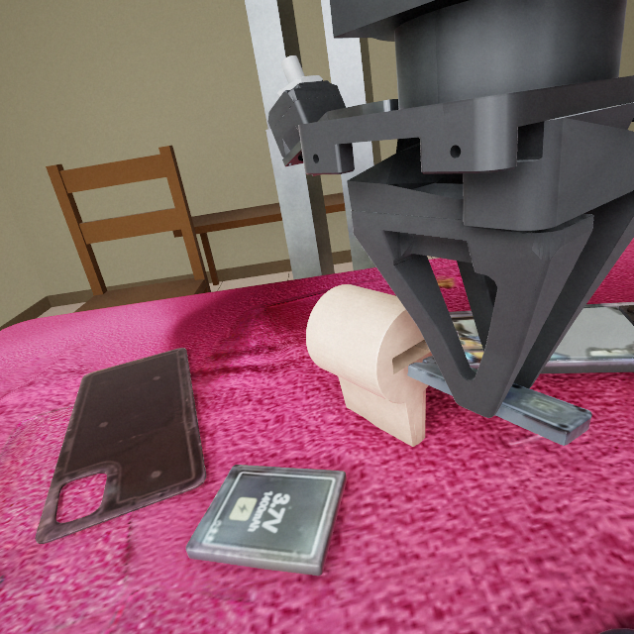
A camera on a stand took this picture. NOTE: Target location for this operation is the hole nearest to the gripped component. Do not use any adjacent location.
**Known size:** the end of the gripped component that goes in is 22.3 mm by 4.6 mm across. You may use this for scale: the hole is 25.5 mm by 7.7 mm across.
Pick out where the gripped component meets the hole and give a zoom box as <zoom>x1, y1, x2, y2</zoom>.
<zoom>314, 260, 634, 580</zoom>
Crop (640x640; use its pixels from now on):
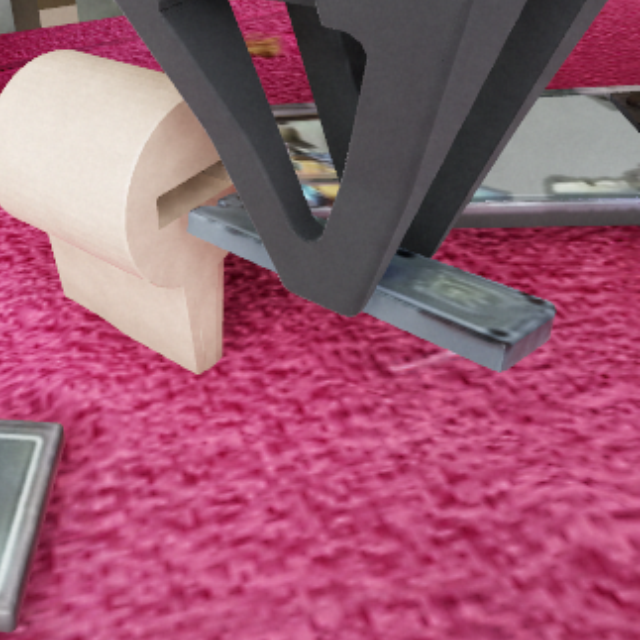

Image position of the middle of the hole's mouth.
(197, 189)

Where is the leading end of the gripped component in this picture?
(212, 208)

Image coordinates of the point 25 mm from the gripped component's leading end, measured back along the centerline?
(314, 248)

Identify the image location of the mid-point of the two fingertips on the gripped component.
(359, 273)

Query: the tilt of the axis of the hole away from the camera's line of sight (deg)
54

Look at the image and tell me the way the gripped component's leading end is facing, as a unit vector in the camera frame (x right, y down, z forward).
[-0.62, -0.24, 0.75]

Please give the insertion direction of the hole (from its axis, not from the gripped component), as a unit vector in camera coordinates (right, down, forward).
[-0.62, -0.22, 0.75]

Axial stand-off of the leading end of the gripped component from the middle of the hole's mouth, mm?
4.1 mm

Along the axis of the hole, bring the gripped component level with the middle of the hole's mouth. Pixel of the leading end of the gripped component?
(197, 202)

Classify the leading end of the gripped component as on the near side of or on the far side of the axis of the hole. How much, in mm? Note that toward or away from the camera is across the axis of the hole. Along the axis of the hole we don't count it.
1.5 mm to the far side

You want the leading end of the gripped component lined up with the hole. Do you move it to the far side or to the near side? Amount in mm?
1.5 mm to the near side

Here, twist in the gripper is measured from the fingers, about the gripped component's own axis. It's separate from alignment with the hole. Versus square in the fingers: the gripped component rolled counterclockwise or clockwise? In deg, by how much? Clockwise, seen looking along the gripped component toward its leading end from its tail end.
11° clockwise

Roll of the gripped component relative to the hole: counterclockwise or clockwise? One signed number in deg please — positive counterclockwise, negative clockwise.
-13

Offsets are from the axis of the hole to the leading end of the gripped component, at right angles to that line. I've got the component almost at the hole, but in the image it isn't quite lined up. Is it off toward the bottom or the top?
bottom

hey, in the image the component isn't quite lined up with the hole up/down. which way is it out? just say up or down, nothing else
down

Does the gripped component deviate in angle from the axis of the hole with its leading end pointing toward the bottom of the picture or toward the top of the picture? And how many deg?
1° up
